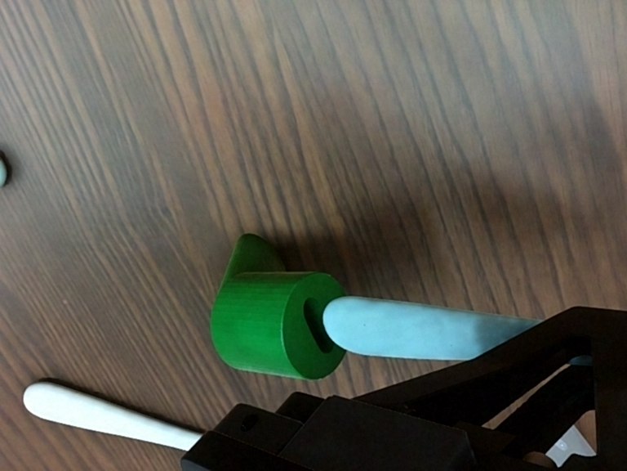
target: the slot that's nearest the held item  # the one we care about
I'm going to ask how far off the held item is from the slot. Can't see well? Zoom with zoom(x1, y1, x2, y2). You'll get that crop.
zoom(200, 121, 550, 471)
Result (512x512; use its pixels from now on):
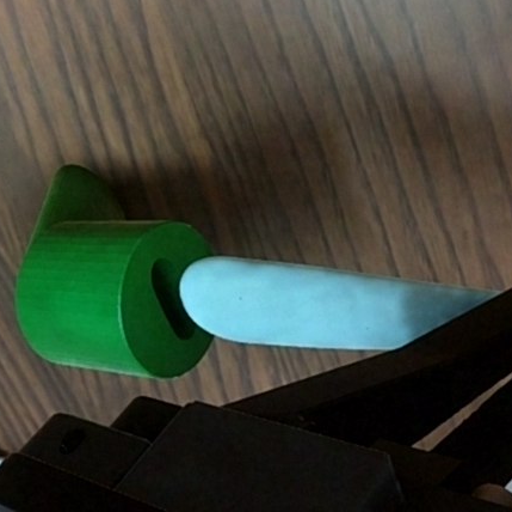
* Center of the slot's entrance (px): [174, 299]
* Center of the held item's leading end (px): [184, 295]
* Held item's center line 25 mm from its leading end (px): [282, 304]
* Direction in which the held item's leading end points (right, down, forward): [-0.82, 0.00, 0.57]
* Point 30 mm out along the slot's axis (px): [274, 307]
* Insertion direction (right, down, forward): [-0.75, 0.04, 0.66]
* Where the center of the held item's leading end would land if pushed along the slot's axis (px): [144, 292]
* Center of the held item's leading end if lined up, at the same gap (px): [213, 302]
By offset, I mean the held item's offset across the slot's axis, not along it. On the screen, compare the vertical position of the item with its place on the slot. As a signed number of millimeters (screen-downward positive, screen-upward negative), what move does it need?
+1.1 mm
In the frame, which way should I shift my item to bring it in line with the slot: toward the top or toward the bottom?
bottom
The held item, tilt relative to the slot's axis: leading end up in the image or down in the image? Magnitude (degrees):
1 degree up
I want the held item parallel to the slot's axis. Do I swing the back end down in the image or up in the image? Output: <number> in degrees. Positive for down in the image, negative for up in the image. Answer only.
-1
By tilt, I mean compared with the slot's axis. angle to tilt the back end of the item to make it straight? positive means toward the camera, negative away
+7°
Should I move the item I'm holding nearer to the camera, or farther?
I should move it farther.
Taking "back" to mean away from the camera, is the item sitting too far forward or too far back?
too far forward
